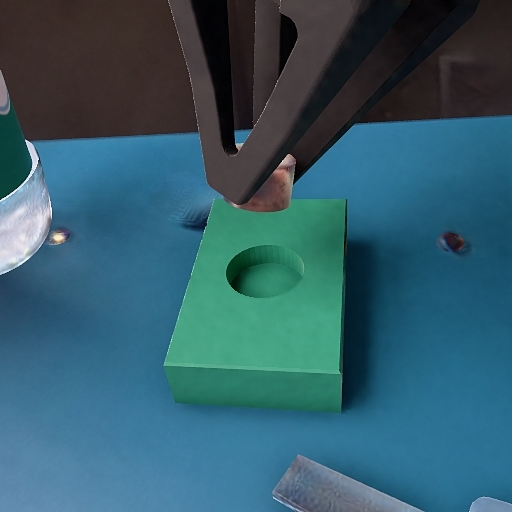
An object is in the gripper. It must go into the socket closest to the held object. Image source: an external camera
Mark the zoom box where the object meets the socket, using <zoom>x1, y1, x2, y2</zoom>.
<zoom>170, 140, 360, 330</zoom>
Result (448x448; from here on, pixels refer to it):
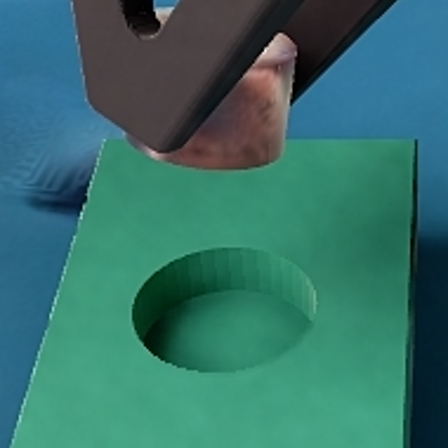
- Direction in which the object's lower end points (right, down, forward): [-0.12, 0.90, 0.43]
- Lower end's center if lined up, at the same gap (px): (204, 142)
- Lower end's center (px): (204, 140)
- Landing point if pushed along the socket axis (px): (223, 304)
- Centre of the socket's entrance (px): (223, 306)
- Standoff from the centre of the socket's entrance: 30.4 mm
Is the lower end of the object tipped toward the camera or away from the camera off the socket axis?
Toward
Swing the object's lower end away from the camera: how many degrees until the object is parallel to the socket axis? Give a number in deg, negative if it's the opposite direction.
+16
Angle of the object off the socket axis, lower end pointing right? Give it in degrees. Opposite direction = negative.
-13
